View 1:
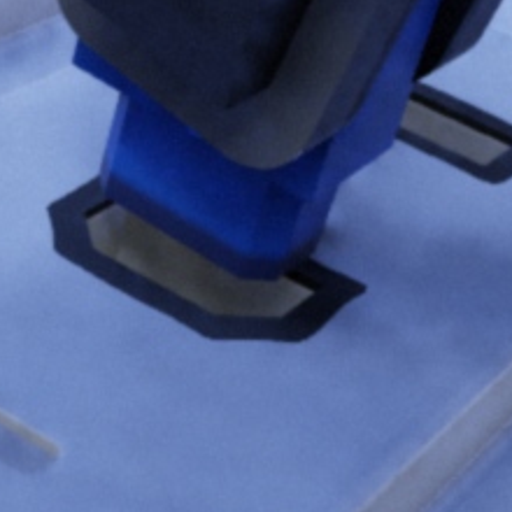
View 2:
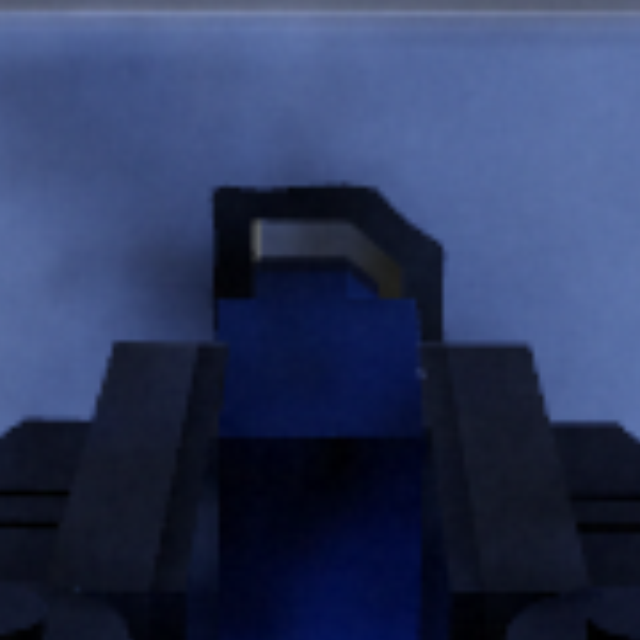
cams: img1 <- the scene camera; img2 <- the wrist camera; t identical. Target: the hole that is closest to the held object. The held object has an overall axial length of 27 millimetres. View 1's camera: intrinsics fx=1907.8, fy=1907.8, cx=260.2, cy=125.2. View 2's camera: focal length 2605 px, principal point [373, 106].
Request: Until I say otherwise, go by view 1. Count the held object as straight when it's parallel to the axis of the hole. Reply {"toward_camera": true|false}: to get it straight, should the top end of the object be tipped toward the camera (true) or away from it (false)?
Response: {"toward_camera": false}

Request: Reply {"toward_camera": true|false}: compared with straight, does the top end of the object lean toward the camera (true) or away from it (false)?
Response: {"toward_camera": true}

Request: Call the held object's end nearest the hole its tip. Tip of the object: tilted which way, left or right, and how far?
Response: 4° to the left

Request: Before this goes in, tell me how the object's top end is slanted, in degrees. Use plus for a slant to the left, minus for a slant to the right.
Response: -4°
